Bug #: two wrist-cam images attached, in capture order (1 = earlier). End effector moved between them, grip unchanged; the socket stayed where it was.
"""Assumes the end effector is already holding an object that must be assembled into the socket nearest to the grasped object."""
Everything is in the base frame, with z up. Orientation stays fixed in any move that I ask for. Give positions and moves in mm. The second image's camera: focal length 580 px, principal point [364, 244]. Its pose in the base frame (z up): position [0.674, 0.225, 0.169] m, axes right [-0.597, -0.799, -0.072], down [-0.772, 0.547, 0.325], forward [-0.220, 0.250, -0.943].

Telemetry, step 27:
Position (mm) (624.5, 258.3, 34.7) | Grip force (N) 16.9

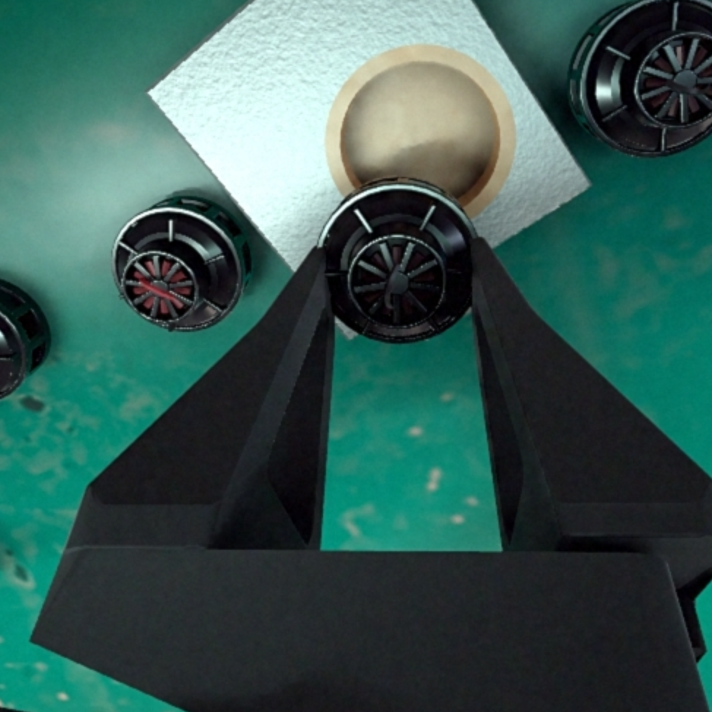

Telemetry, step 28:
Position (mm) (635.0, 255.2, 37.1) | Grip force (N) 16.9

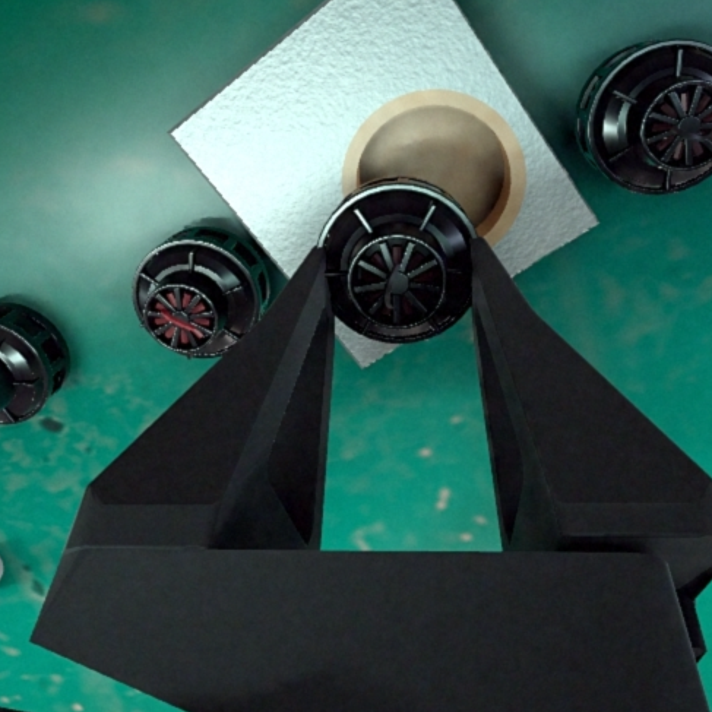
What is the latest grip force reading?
16.9 N
